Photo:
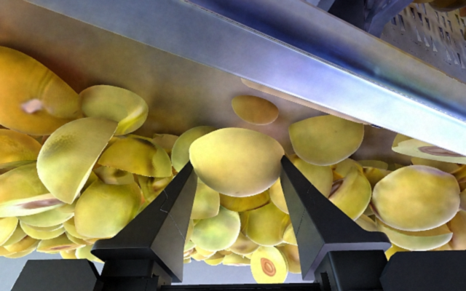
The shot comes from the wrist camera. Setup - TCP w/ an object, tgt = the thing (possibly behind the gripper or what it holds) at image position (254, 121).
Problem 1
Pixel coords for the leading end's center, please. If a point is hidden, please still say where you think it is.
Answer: [237, 155]

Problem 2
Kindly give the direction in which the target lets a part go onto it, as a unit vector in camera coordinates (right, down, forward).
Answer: [0.09, -0.92, 0.38]

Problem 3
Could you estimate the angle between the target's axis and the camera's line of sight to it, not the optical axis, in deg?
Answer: 62

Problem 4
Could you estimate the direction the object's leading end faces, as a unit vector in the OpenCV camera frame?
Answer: [-0.04, -0.82, 0.57]

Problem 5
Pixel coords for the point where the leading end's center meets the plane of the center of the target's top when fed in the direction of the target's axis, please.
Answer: [241, 118]

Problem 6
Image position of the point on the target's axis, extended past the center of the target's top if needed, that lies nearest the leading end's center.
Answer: [251, 158]

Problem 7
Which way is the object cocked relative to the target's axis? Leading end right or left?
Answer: Left

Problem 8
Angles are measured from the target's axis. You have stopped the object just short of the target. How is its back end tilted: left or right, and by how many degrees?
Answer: Right, 8°

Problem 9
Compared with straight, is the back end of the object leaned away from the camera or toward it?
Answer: Toward the camera

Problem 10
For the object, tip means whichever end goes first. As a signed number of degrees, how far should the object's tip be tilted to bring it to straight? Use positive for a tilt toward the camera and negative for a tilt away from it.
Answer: +13°
